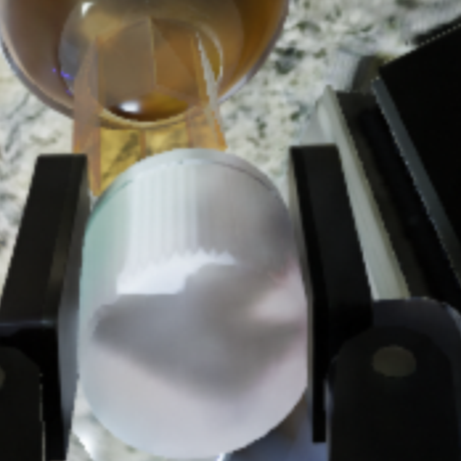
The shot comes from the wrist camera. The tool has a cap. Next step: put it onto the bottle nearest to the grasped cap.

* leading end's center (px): (188, 242)
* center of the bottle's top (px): (150, 149)
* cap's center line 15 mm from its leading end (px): (196, 310)
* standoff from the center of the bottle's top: 26 mm
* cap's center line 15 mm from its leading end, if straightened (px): (198, 321)
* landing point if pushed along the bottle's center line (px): (174, 132)

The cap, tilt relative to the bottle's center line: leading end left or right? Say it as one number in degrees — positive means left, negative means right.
-0.7

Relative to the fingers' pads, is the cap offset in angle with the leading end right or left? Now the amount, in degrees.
4.4° left

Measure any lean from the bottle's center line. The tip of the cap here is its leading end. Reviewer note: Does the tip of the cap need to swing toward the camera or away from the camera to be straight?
The tip needs to swing 6.6° toward the camera.
